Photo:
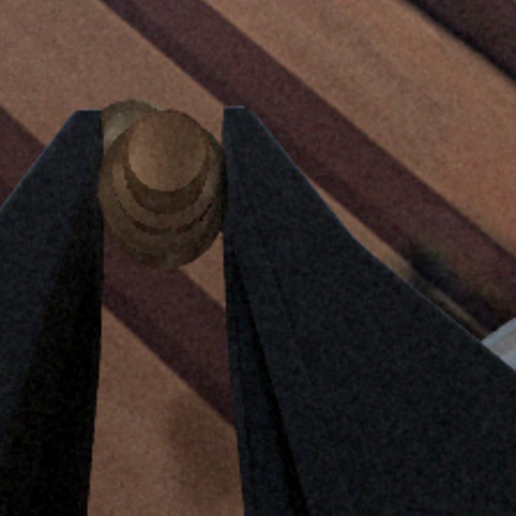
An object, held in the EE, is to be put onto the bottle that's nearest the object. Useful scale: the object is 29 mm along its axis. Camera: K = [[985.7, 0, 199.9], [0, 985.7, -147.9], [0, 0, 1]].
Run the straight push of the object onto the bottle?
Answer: No. Swing the object's tail end 6 degrees toward the bottom of the picture, pivoting on its leading end. Shift the object 4.8 mm to the left and 7.9 mm toward the top of the picture. Then guide it straight on.
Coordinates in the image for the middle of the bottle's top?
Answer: (129, 141)
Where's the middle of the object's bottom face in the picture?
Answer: (164, 203)
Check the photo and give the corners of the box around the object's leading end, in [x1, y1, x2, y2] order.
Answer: [104, 142, 225, 268]
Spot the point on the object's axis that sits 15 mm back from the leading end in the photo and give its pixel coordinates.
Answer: (165, 180)
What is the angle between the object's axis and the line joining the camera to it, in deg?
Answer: 9
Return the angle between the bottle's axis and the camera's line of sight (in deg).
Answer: 7
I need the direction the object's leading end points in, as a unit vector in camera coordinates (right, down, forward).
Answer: [-0.03, 0.47, 0.88]
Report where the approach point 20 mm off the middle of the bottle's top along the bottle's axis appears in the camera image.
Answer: (118, 122)
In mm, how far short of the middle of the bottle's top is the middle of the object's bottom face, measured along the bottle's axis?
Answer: Hard to tell when looking along the axis: roughly 2 to 17 mm. A side view would help.
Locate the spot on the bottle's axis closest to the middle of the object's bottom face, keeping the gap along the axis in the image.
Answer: (124, 132)
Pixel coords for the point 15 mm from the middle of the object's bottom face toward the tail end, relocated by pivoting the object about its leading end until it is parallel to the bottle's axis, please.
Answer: (161, 196)
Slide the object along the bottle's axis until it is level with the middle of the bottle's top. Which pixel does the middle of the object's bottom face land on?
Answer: (166, 207)
